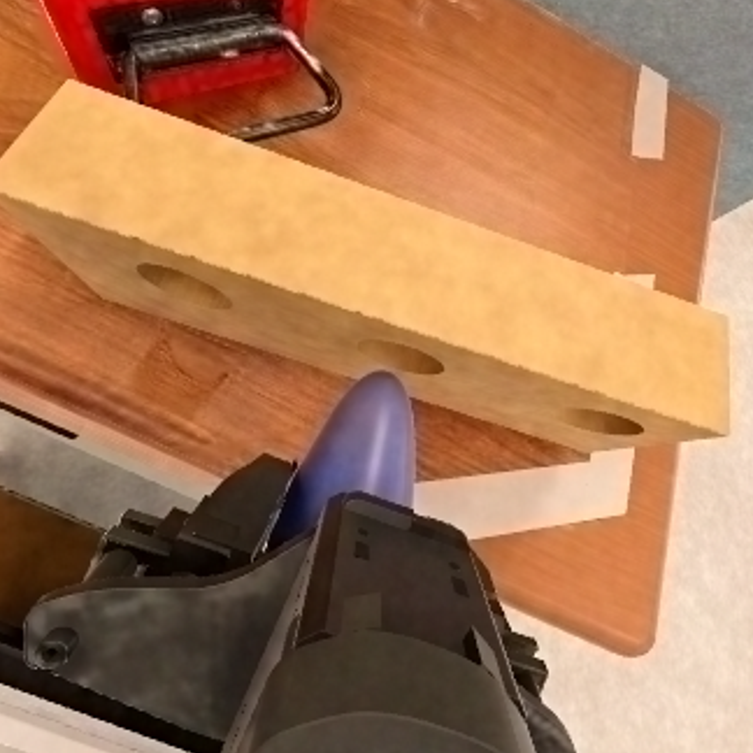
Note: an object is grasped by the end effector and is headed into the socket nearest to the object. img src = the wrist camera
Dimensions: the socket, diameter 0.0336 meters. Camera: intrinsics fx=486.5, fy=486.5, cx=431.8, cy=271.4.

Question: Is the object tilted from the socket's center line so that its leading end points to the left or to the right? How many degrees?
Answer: left, 1.1°
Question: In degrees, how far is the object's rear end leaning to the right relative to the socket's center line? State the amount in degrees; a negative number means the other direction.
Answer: 1.1
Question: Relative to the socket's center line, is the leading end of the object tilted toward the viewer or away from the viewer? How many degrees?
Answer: away, 1.7°
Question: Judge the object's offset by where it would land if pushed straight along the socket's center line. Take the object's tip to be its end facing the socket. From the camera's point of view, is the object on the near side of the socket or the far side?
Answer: The near side.
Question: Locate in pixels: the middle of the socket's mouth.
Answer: [400, 358]
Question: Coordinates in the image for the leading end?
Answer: [387, 371]
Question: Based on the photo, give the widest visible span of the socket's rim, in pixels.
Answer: 91 px
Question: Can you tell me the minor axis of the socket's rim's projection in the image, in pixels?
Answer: 25 px
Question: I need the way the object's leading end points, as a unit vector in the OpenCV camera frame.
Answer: [0.23, -0.85, 0.47]
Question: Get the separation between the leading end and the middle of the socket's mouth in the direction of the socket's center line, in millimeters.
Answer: 9.2 mm
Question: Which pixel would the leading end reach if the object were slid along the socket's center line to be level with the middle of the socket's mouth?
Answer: [395, 346]
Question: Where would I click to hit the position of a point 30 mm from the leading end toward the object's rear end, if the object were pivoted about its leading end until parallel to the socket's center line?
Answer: [358, 463]
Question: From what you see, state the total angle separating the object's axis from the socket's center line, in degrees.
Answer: 2.0°
